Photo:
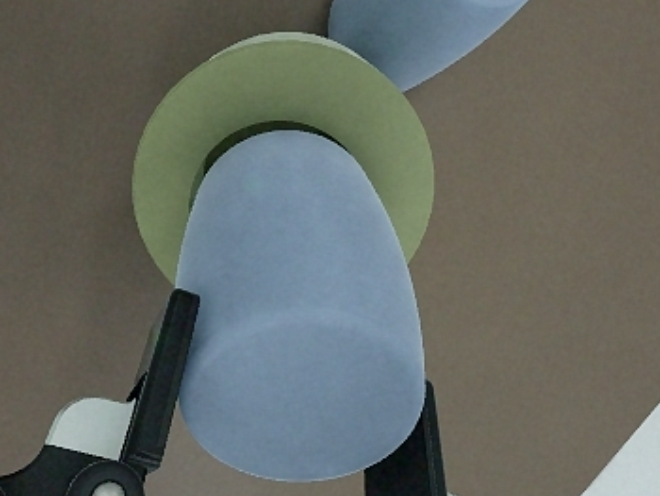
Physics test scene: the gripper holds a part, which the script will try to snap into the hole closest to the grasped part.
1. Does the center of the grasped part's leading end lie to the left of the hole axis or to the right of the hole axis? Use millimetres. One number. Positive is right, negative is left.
2.9
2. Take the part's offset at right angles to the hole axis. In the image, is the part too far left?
No
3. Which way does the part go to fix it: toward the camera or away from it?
Toward the camera, 1.7 mm.
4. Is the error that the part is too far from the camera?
Yes
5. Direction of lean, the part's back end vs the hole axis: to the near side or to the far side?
near side
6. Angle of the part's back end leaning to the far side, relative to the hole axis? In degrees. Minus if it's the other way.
-3
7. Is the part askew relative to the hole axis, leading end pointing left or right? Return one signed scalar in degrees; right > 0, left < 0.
-3
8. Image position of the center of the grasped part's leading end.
(282, 226)
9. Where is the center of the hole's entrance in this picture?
(276, 215)
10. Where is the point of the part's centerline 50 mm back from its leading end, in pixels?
(287, 284)
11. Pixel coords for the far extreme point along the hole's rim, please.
(271, 288)
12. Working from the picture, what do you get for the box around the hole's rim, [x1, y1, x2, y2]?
[189, 120, 368, 288]
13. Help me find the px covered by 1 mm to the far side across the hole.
2.1
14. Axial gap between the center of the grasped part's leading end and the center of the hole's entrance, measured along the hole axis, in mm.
7.0 mm
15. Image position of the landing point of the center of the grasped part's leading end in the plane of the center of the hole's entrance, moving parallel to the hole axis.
(282, 219)
